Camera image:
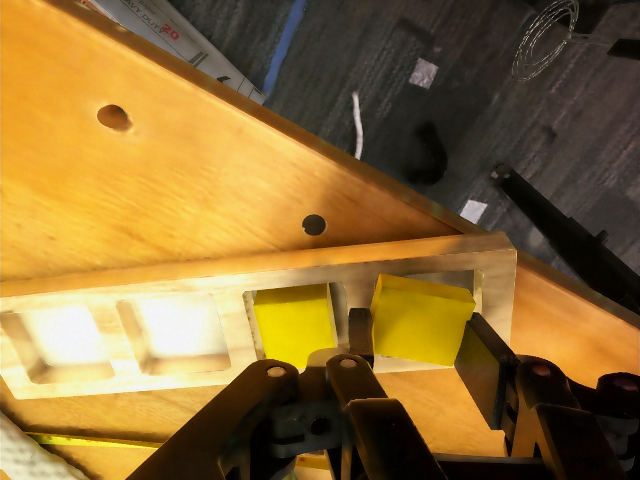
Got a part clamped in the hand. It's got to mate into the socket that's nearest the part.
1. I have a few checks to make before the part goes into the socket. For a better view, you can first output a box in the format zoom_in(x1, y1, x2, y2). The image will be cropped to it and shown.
zoom_in(300, 170, 540, 410)
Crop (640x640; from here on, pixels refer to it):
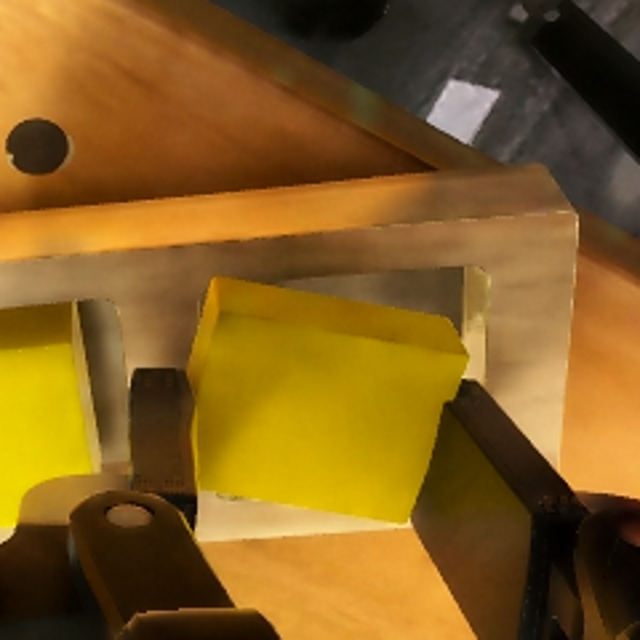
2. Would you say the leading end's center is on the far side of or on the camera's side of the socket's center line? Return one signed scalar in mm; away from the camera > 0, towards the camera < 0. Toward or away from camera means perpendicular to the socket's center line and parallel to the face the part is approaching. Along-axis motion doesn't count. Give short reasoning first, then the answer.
Leading end at (304, 380), socket at (344, 389)
Gap along the axis ≈ 9.6 mm
Pushed straight in, it lands at (294, 340)
Its miss has a component of 58.8 px towards the camera
Scale that way ≈ 5.8 px/mm
Offset = 58.8 / 5.8 = 10.1 mm
Final answer: -10.1
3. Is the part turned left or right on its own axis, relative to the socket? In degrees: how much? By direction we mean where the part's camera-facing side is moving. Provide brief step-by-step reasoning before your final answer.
Across its leading end, its midline runs from (186, 359) to (420, 400)
Matched to the socket, that would run from (184, 391) to (425, 369)
So it's rolled about 17° right
Final answer: right, 17°
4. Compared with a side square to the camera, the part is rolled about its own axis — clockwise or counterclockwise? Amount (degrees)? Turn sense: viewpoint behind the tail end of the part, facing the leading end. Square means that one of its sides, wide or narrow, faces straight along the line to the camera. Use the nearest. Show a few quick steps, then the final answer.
Across its leading end, its midline runs from (186, 359) to (420, 400)
Square to the camera, that would run from (188, 411) to (422, 347)
So it's rolled about 29° clockwise
Final answer: clockwise, 29°
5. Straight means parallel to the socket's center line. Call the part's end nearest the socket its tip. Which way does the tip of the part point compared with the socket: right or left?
Left
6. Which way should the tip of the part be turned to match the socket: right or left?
Right
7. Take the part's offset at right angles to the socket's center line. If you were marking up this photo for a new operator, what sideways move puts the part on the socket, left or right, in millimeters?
Right, 5.0 mm
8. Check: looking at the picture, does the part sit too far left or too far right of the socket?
Too far left
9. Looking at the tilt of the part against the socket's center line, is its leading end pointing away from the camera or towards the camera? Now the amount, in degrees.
away, 5°
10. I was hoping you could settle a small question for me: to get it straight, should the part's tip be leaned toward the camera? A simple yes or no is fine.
Yes
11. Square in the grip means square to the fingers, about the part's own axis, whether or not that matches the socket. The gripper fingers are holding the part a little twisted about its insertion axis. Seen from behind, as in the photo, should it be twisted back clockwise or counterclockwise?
Counterclockwise
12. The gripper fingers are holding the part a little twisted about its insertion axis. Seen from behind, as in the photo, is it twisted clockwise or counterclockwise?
Clockwise
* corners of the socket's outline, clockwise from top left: (196, 287), (488, 261), (480, 483), (215, 502)
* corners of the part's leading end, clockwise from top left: (208, 272), (449, 316), (393, 481), (165, 441)
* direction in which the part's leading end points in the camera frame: [0.03, -0.36, 0.93]
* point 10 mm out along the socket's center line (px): (356, 432)
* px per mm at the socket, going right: 7.1
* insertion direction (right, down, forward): [0.04, -0.45, 0.89]
